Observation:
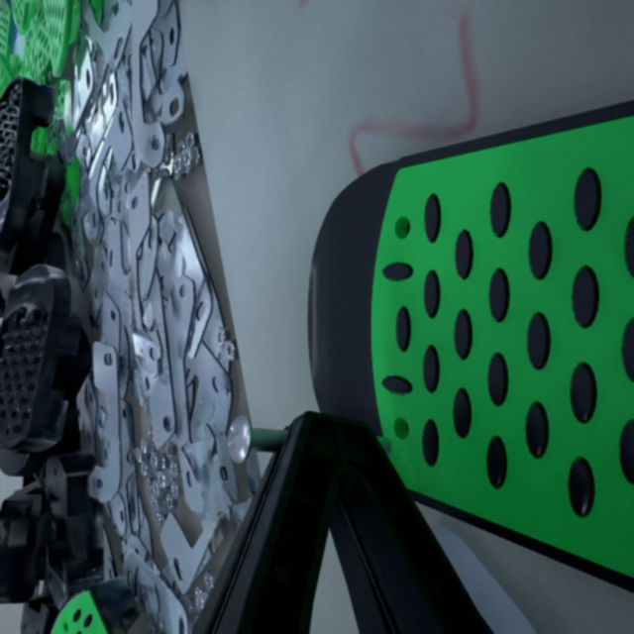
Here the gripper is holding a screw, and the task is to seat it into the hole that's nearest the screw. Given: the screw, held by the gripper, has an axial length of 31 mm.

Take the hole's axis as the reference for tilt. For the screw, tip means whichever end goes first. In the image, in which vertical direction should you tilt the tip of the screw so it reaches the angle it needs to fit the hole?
Up

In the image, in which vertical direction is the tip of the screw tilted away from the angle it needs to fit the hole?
Down

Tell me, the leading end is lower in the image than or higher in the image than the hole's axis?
Lower

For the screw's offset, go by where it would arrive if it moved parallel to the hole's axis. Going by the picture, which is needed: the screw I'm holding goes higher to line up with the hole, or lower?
higher

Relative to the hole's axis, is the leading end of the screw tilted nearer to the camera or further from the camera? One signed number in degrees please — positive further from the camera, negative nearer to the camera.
-3

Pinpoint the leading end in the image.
[385, 447]

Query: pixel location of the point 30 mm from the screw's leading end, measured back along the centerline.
[237, 438]

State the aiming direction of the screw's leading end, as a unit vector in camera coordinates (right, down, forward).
[0.87, 0.15, 0.47]

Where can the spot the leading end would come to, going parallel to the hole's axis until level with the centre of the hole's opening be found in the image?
[403, 444]

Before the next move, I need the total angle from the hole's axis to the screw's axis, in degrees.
12°
